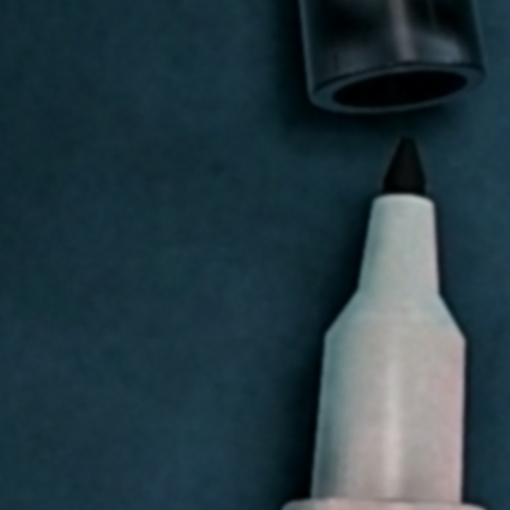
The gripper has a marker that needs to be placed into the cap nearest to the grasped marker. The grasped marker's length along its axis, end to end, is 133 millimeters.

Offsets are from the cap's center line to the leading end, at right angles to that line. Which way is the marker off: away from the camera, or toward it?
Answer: toward
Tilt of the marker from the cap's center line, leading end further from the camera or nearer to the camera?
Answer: further
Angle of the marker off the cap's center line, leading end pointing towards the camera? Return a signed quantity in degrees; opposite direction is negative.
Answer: -9.5
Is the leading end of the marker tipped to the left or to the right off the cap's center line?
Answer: right
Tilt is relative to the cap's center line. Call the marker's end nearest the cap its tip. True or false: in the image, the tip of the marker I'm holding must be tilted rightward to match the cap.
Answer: False
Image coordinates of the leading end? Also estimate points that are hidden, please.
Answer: (407, 140)
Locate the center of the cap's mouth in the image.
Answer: (400, 89)
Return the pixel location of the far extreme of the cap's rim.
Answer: (402, 105)
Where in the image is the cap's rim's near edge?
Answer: (397, 71)
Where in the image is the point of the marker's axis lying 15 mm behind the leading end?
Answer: (397, 304)
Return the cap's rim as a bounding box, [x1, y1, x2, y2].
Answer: [332, 70, 468, 107]
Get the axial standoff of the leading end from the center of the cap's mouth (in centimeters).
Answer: 0.53
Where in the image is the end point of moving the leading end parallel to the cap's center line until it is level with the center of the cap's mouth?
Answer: (399, 83)
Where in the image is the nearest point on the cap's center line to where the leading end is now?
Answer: (408, 146)
